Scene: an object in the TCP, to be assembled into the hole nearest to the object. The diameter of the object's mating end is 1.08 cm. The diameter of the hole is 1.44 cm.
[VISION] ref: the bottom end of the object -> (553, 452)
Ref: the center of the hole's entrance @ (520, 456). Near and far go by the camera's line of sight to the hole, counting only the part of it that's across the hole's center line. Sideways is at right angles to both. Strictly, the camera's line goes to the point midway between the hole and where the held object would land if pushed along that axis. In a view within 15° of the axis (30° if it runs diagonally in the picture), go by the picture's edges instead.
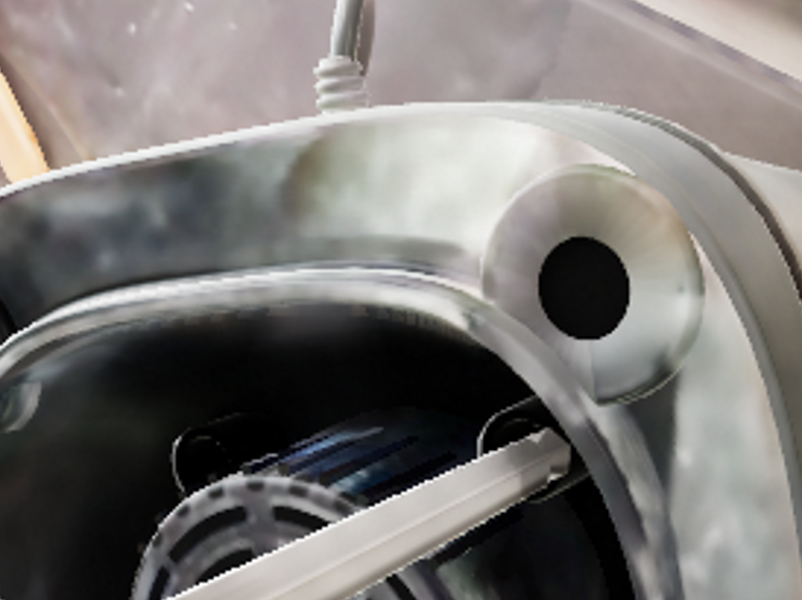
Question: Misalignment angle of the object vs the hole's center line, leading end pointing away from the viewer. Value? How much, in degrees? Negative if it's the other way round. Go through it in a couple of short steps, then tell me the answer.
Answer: Leading end at (553, 452)
50 mm back along its center line: (452, 502)
If it were straight, that would be at (422, 520)
The difference has a component of 33.8 px toward the viewer
At about 4.95 px/mm, that's 33.8 / 4.95 = 6.8 mm
Its back end leans asin(6.8 / 50) = 8° that way, so its leading end points away from the viewer
Final answer: 8
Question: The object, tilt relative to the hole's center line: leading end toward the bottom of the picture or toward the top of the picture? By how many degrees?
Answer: 0 deg
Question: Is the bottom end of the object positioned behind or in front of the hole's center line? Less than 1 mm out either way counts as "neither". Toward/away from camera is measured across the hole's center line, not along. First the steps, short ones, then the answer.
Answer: Leading end at (553, 452), hole at (520, 456)
Gap along the axis ≈ 1.7 mm
Pushed straight in, it lands at (556, 450)
Its miss has a component of 35.1 px toward the viewer
Scale that way ≈ 4.32 px/mm
Offset = 35.1 / 4.32 = 8.1 mm
Final answer: in front
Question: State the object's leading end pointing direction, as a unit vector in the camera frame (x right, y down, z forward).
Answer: [0.38, -0.19, 0.91]
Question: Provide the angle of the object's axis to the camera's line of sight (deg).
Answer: 22 deg
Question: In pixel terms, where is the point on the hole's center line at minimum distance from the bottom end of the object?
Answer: (516, 458)
